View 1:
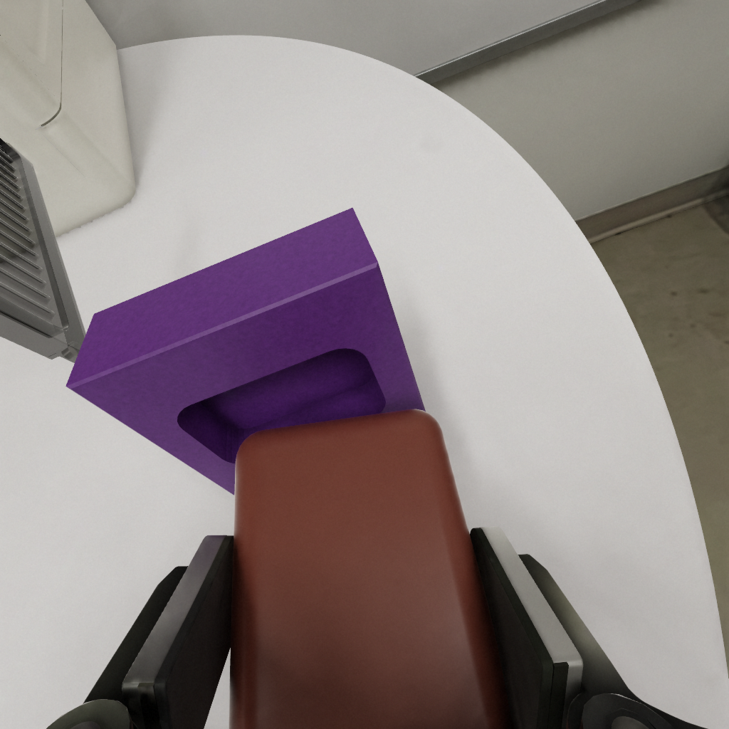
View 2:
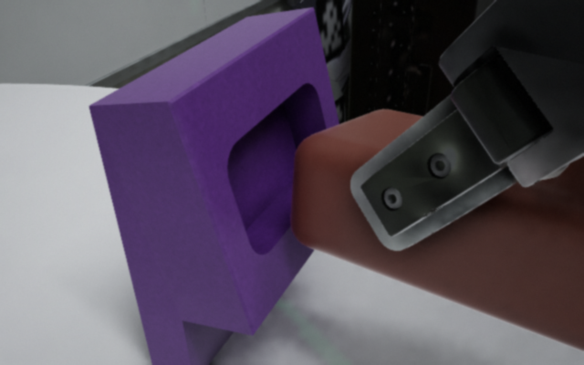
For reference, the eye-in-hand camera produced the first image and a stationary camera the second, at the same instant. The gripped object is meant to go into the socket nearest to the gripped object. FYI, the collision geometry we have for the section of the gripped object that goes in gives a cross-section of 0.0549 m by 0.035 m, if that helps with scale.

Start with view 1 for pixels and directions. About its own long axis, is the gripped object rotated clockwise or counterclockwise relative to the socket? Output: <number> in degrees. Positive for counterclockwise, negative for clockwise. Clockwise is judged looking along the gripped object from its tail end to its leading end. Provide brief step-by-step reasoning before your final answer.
Across its leading end, its midline runs from [258, 445] to [419, 422]
Matched to the socket, that would run from [266, 450] to [419, 414]
So it's rolled about 14° clockwise
Answer: -14
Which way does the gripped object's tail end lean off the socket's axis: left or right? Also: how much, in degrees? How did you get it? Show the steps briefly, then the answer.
Leading end at [340, 433]
50 mm back along its center line: [364, 637]
If it were straight, that would be at [383, 631]
The difference has a component of 17.4 px left
At about 4.57 px/mm, that's 17.4 / 4.57 = 3.8 mm
Its tail end leans asin(3.8 / 50) = 4° that way, so its leading end points right
Answer: left, 4°
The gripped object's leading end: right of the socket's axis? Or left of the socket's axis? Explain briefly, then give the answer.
Leading end at [340, 433], socket at [289, 413]
Gap along the axis ≈ 7.6 mm
Pushed straight in, it lands at [335, 412]
Its miss has a component of 46.2 px right
Scale that way ≈ 3.34 px/mm
Offset = 46.2 / 3.34 = 13.8 mm
Answer: right
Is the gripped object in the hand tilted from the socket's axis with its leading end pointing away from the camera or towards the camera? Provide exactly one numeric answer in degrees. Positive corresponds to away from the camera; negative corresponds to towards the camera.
-12
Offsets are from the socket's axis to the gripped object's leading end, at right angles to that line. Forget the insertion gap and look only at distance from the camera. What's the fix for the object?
Move it toward the camera.
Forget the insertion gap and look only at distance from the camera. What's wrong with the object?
Too far from the camera.
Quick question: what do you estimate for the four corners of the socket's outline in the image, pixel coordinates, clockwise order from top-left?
[163, 415], [358, 339], [391, 411], [235, 469]
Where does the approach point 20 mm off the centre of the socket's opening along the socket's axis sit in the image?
[296, 474]
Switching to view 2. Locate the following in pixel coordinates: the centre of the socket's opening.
[287, 164]
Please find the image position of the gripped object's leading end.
[331, 168]
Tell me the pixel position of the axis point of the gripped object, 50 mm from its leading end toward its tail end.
[485, 212]
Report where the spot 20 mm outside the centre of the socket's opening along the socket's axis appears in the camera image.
[346, 165]
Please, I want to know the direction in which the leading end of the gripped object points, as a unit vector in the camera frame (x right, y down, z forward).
[-0.82, -0.26, 0.52]
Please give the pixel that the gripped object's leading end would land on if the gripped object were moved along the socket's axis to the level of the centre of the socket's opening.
[310, 167]
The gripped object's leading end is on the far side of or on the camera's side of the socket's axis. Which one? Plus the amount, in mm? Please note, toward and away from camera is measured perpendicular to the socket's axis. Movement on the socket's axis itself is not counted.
far side, 14.4 mm
